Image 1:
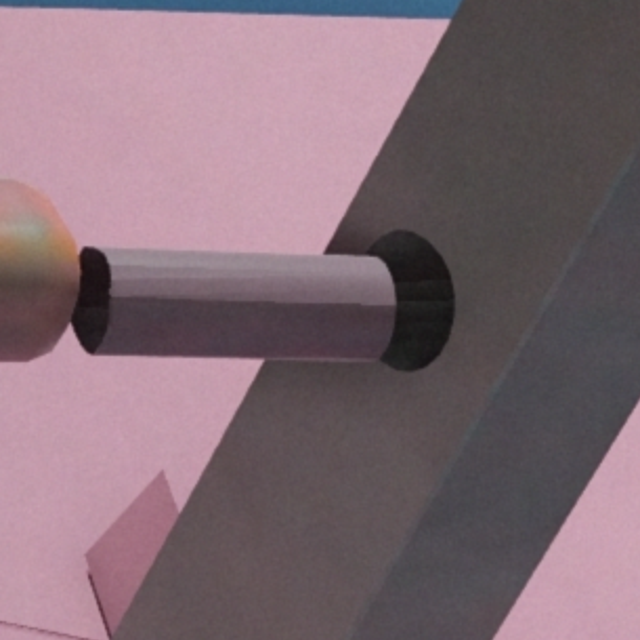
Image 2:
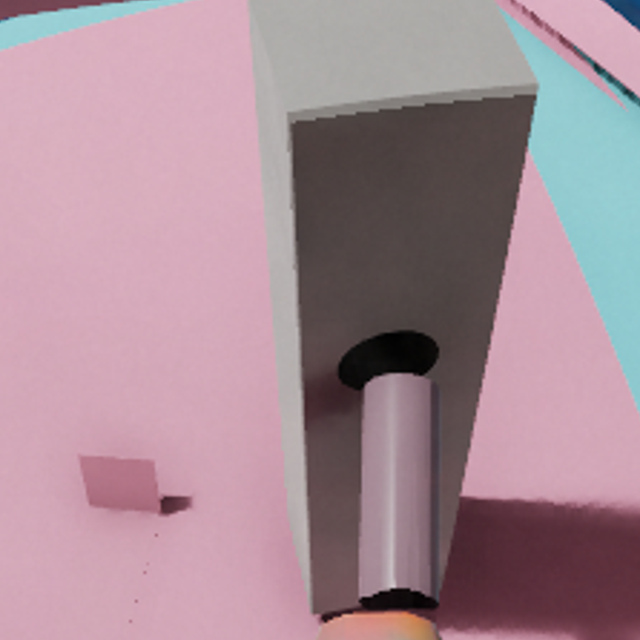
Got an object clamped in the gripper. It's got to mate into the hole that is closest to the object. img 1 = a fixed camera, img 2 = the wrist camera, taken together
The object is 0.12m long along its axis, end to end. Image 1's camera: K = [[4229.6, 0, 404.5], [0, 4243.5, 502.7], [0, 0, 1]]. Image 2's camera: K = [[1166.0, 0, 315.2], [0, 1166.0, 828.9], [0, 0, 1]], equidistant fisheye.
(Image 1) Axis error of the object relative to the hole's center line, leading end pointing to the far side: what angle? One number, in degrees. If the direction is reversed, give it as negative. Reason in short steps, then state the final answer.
Leading end at (372, 309)
20 mm back along its center line: (159, 307)
If it were straight, that would be at (193, 317)
The difference has a component of 39.5 px to the far side
At about 8.15 px/mm, that's 39.5 / 8.15 = 4.8 mm
Its rear end leans asin(4.8 / 20) = 14° that way, so its leading end points to the near side
Final answer: -14
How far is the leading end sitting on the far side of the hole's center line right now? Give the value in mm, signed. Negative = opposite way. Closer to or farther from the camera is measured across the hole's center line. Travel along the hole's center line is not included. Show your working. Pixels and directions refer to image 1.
Image 1: leading end at (372, 309), hole at (404, 301)
Image 2: leading end at (401, 389), hole at (388, 362)
Let g be the gap along the axis, d the offset away from image 1's camera, and s the offset downward in image 1
s ≈ 0.6 mm
In image 1 it looks 2.7 mm out along the axis: 0.72 g + 0.7 d = 2.7
In image 2 it looks 0.5 mm across the axis (right is positive): -0.87 d + 0.5 s = 0.5
Solving: g = 4.0 mm, d = -0.2 mm
Final answer: -0.2
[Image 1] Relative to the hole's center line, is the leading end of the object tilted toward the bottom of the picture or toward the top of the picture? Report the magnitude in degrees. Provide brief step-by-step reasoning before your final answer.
Leading end at (372, 309)
20 mm back along its center line: (159, 307)
If it were straight, that would be at (193, 317)
The difference has a component of 10.7 px toward the top of the picture
At about 12.41 px/mm, that's 10.7 / 12.41 = 0.9 mm
Its rear end leans asin(0.9 / 20) = 3° that way, so its leading end points toward the bottom of the picture
Final answer: Down, 3°
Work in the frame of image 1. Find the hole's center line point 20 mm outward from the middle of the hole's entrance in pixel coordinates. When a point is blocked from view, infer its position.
(228, 308)
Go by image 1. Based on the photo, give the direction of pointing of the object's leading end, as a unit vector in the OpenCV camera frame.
[0.86, -0.02, 0.50]
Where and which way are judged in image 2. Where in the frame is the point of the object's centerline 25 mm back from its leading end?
(407, 594)
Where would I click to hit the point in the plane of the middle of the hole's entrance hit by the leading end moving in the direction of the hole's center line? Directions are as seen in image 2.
(393, 362)
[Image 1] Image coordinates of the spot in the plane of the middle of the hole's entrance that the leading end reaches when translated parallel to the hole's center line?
(406, 307)
